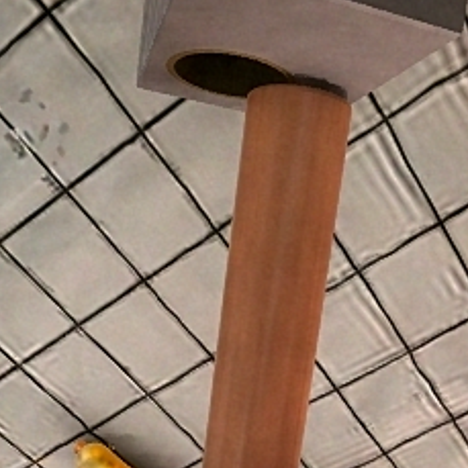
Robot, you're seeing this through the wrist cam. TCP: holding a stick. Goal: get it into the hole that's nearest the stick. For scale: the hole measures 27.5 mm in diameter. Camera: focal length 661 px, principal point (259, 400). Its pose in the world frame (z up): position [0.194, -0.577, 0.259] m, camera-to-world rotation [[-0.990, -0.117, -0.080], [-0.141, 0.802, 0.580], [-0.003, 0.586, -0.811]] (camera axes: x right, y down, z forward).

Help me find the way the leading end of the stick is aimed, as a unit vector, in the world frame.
[0.00, -0.90, -0.44]
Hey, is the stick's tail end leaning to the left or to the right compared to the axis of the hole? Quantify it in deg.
0 degrees
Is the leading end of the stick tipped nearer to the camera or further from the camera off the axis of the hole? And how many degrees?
nearer, 3 degrees
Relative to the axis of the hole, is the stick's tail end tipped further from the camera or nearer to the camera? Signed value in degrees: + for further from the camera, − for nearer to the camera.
3
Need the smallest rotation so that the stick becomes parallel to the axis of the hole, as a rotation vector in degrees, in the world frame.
[3, 0, 0]
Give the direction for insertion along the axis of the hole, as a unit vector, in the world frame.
[0.00, -0.88, -0.48]
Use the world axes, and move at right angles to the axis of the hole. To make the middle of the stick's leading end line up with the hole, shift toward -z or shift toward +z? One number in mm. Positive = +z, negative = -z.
3
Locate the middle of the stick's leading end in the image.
(300, 99)
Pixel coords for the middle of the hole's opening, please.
(231, 76)
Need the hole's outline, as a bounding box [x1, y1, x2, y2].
[174, 52, 288, 97]
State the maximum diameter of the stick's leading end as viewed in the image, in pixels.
106 px
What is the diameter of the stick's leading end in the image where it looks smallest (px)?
30 px
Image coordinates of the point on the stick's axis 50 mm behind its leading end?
(272, 302)
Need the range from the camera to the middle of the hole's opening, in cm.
17.6 cm
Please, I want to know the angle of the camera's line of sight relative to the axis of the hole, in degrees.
71 degrees
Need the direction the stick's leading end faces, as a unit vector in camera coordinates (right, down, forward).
[0.13, -0.98, -0.17]
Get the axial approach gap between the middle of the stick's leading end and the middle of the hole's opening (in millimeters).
2 mm
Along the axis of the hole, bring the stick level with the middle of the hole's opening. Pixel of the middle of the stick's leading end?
(301, 93)
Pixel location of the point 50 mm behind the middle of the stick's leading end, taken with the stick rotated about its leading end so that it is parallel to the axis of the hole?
(274, 302)
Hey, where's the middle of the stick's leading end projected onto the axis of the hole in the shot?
(230, 83)
